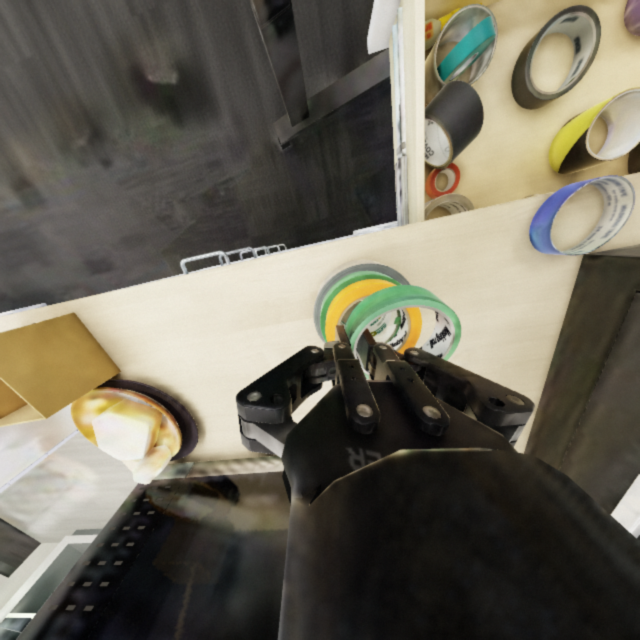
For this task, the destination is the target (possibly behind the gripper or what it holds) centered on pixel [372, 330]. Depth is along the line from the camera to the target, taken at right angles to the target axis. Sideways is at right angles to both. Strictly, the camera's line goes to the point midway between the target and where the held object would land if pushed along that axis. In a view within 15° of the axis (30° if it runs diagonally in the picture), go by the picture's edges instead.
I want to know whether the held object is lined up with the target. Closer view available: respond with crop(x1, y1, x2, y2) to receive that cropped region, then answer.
crop(230, 190, 470, 430)
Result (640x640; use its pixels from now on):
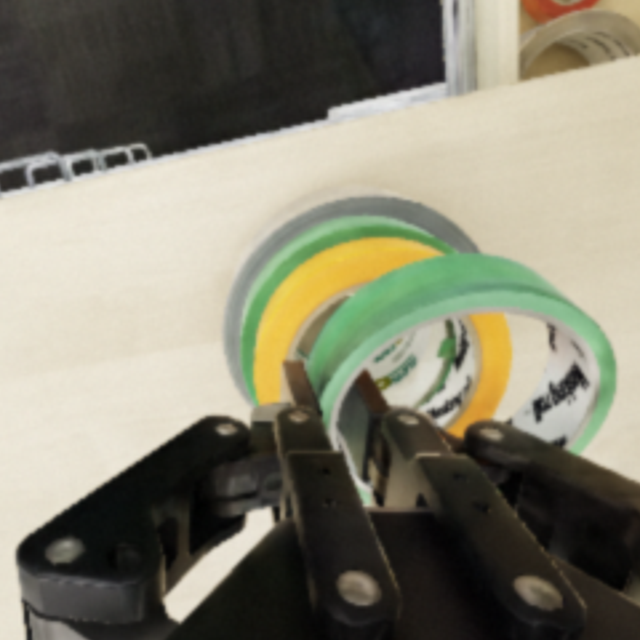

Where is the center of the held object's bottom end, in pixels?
(434, 373)

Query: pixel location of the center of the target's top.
(381, 375)

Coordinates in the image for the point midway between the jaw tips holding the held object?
(321, 389)

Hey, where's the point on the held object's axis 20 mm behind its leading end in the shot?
(454, 411)

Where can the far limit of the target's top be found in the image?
(434, 466)

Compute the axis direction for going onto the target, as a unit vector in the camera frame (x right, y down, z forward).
[0.05, -0.39, 0.92]

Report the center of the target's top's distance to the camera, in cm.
22.0 cm

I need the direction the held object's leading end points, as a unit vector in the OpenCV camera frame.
[-0.01, -0.55, 0.84]

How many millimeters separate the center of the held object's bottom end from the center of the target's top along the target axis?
29 mm

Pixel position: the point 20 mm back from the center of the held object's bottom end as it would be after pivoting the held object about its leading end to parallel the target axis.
(453, 401)

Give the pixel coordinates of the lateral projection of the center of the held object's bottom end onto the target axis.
(397, 410)

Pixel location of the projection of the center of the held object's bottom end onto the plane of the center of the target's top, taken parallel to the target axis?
(412, 342)

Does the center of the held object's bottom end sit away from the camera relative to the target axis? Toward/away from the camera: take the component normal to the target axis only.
no

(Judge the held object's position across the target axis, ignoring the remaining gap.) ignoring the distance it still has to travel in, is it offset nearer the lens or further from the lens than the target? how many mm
nearer the lens, 7 mm

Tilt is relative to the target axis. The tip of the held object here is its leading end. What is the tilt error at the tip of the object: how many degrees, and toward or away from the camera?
10° toward the camera

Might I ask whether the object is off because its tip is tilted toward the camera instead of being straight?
Yes
